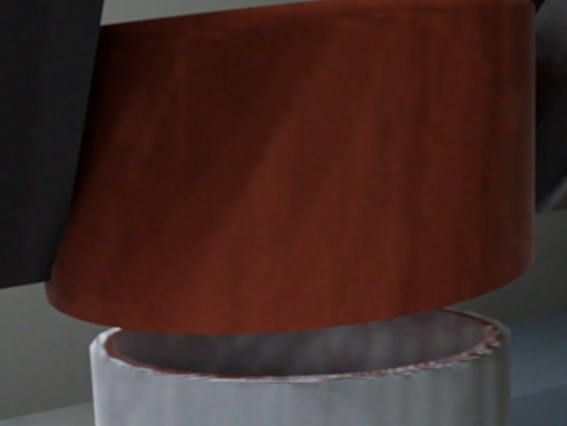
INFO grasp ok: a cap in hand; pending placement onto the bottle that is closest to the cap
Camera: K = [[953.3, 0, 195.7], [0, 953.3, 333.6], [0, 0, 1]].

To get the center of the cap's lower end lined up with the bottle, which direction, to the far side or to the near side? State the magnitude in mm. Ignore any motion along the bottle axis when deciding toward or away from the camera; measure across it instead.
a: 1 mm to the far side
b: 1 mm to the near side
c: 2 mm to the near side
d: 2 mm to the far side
d

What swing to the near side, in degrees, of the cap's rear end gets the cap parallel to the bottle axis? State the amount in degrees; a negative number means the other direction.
-6

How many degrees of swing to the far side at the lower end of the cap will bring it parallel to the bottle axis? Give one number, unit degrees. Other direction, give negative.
-6

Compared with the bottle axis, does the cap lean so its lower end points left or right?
Right

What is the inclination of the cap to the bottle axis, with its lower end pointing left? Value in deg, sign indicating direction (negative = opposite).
-2

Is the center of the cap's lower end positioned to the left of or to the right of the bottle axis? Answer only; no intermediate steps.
Left

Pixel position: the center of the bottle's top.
(296, 332)

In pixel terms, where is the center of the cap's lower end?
(283, 262)

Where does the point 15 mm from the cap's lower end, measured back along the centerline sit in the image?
(269, 79)

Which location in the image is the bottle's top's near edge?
(299, 383)

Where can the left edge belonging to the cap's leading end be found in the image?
(52, 280)

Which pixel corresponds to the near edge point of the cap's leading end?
(284, 332)

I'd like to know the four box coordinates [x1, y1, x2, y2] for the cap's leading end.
[46, 216, 534, 334]

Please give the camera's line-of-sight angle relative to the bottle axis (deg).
79

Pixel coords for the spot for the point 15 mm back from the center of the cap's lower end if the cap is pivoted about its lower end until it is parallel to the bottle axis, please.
(277, 79)

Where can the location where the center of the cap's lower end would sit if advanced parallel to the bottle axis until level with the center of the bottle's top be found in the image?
(285, 336)
